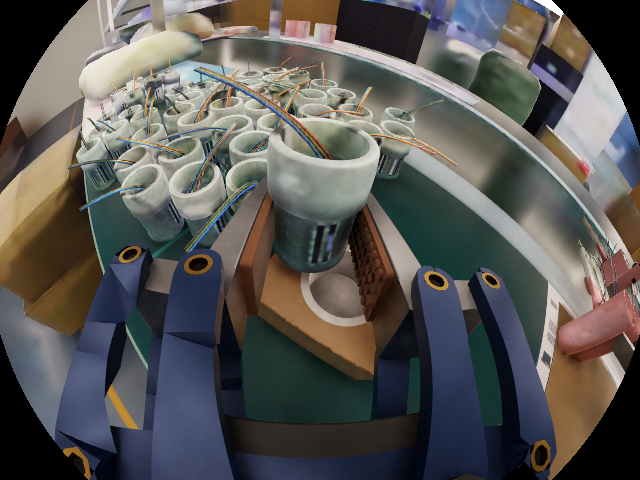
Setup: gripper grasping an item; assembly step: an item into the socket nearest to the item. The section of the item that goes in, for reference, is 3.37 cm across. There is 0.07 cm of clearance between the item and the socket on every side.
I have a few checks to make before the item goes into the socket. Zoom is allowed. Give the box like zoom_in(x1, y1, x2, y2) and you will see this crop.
zoom_in(110, 0, 490, 380)
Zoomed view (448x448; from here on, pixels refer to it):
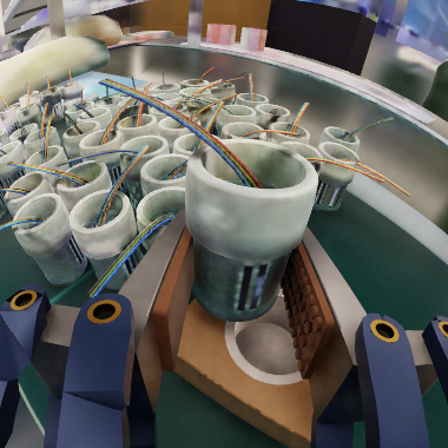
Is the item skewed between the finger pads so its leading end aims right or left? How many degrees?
0 degrees
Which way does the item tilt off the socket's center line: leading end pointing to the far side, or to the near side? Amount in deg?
5 degrees to the near side
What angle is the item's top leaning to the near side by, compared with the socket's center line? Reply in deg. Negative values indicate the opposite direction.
-5
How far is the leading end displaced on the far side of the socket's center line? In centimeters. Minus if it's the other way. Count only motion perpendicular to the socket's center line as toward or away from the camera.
+0.93
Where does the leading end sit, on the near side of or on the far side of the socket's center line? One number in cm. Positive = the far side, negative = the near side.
+0.93
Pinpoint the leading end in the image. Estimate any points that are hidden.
x=235, y=285
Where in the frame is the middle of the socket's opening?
x=278, y=332
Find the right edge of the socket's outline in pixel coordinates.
x=318, y=344
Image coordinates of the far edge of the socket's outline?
x=286, y=297
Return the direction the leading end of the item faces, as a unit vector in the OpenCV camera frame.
[-0.13, 0.63, 0.77]
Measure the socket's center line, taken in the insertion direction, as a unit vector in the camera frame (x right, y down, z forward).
[-0.12, 0.55, 0.82]
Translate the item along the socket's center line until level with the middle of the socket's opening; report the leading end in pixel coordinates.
x=233, y=298
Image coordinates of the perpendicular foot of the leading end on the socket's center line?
x=283, y=322
